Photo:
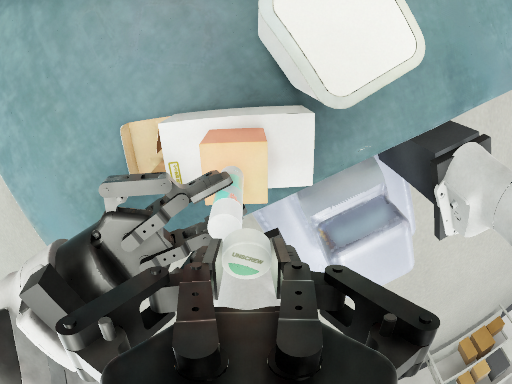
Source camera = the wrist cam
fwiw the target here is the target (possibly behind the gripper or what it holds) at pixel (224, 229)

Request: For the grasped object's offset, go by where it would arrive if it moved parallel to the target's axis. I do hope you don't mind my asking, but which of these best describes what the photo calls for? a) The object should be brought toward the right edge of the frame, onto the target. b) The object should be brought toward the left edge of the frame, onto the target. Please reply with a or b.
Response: b
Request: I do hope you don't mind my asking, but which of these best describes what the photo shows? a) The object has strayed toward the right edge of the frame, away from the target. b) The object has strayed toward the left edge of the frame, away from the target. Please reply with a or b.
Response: a
